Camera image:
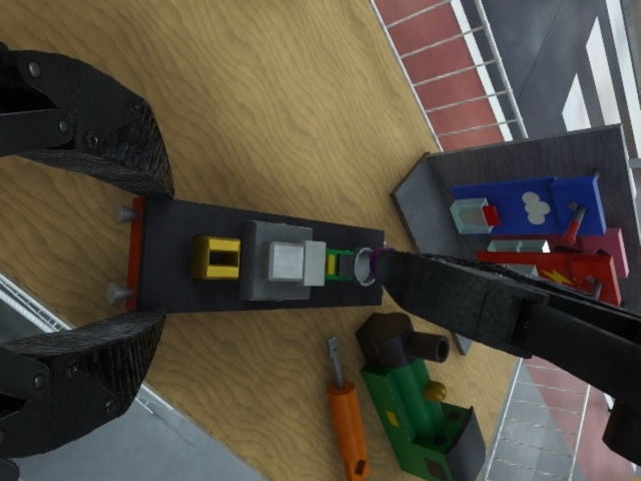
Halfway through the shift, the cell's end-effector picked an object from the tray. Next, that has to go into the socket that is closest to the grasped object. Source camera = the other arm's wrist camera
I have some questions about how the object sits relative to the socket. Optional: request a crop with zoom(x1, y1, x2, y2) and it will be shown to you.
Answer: zoom(310, 200, 420, 310)
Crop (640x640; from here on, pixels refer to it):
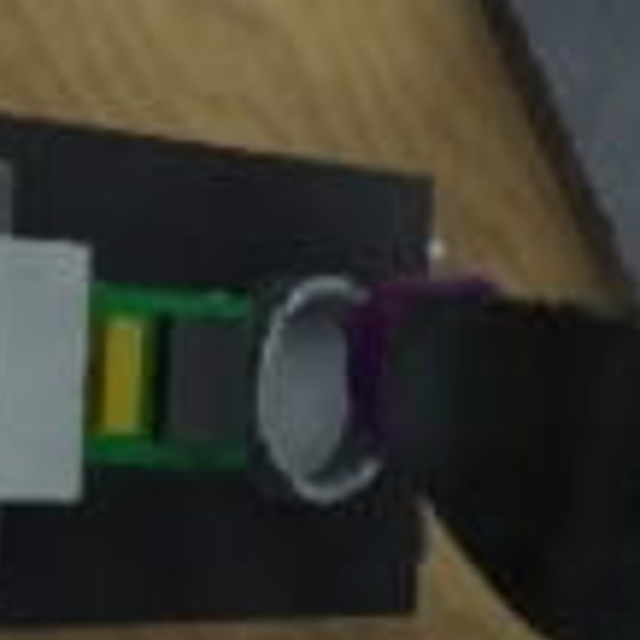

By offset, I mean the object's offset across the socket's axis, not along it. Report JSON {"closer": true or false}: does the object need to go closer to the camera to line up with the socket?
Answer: {"closer": true}

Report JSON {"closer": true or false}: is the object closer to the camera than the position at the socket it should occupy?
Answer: {"closer": false}

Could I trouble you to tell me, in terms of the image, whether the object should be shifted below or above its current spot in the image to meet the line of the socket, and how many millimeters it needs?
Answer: Below, 2.5 mm

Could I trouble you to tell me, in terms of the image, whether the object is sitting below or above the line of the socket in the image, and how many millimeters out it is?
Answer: Above, 2.5 mm

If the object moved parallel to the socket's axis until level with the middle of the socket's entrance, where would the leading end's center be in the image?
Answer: (345,365)

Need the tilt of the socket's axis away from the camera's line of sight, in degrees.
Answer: 51

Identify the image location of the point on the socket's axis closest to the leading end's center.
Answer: (384,391)

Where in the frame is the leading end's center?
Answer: (398,366)

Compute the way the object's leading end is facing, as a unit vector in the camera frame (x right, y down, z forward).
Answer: [-0.70, 0.02, 0.72]

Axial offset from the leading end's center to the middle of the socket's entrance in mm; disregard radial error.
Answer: 6.8 mm

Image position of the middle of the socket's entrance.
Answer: (330,389)

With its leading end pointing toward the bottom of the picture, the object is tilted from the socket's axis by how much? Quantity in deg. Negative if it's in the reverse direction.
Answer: 1

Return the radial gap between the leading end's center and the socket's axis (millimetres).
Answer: 3.4
